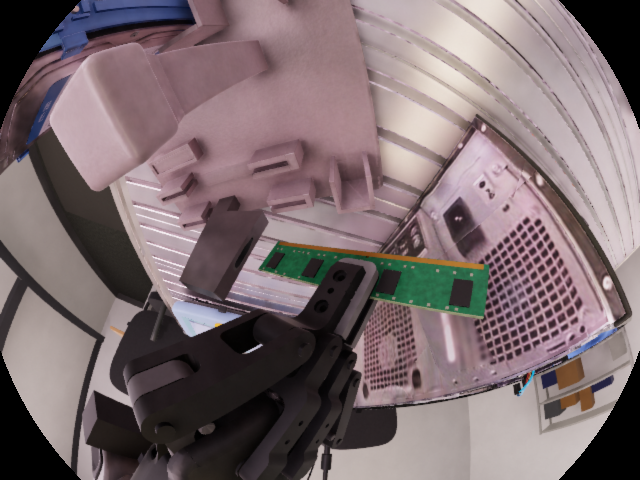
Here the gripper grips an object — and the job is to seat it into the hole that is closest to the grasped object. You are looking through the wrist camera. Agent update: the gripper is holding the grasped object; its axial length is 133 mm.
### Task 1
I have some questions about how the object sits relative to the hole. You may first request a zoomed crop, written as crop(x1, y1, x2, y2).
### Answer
crop(190, 170, 350, 330)
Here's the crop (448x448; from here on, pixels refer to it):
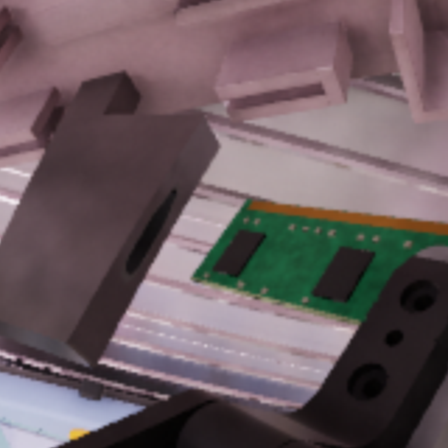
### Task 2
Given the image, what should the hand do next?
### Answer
Tilt the object's rear end 3° toward the top of the picture and 15° further from the camera, pivoting on its leading end. Shift the object 2.3 mm nearer to the camera. Then slide it straight in.
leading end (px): (220, 239)
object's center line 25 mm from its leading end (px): (291, 253)
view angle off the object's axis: 40°
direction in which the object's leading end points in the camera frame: [-0.79, -0.08, 0.61]
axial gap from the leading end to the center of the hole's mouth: 20.9 mm
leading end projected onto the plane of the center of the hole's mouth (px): (157, 231)
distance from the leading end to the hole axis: 2.3 mm
